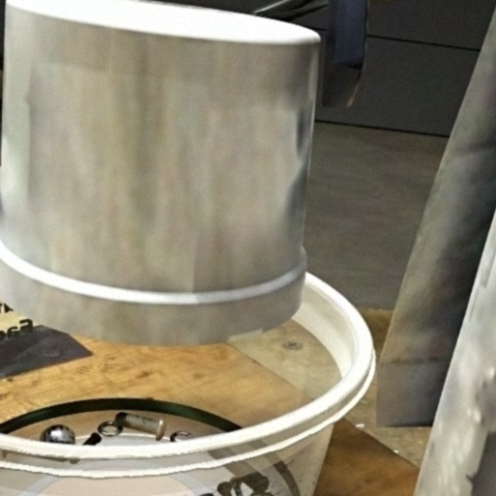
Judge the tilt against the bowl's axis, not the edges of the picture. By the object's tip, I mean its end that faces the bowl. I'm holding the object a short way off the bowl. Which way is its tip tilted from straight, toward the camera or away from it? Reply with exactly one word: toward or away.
toward
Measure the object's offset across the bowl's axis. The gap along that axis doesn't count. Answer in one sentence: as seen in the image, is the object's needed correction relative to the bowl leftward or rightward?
Its needed correction is leftward.
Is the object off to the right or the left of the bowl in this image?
The right
